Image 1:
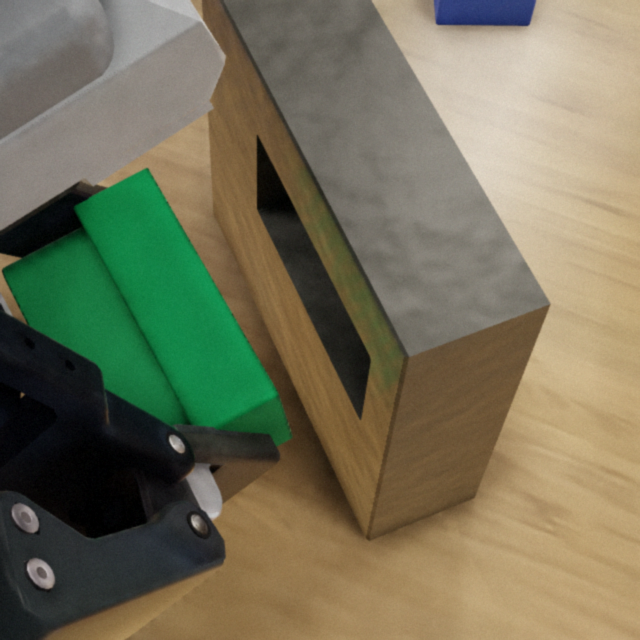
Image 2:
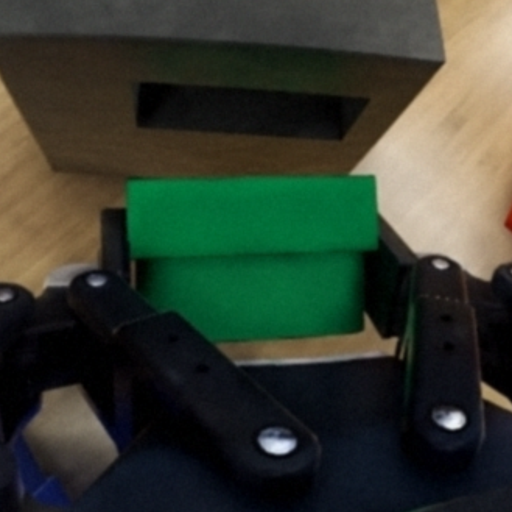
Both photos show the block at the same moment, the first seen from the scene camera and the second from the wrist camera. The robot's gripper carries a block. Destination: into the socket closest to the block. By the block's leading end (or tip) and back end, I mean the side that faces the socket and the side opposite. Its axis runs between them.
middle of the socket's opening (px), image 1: [308, 277]
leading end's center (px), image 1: [220, 303]
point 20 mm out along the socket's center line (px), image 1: [228, 305]
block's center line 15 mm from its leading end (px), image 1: [162, 334]
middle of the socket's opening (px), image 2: [246, 113]
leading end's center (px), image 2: [245, 185]
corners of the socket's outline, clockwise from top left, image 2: [130, 81], [372, 98], [341, 141], [136, 128]
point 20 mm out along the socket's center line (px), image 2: [245, 181]
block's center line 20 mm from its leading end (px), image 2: [248, 260]
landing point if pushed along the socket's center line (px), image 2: [246, 110]
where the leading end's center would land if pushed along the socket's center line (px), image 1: [308, 272]
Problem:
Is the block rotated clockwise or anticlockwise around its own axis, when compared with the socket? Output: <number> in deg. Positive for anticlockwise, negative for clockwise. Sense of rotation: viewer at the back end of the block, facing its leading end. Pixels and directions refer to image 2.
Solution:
-3
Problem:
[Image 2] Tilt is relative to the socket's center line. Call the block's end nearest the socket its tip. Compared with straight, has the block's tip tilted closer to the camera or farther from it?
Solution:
Closer to the camera.
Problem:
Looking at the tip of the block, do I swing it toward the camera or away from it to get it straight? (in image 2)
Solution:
Away
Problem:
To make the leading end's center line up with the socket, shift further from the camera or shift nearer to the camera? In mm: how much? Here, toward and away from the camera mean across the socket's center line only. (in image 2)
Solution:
further, 2.0 mm
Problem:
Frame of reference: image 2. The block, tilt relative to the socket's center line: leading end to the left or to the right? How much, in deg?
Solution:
left, 4 deg
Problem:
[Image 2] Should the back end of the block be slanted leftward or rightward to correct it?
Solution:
It should be slanted leftward.
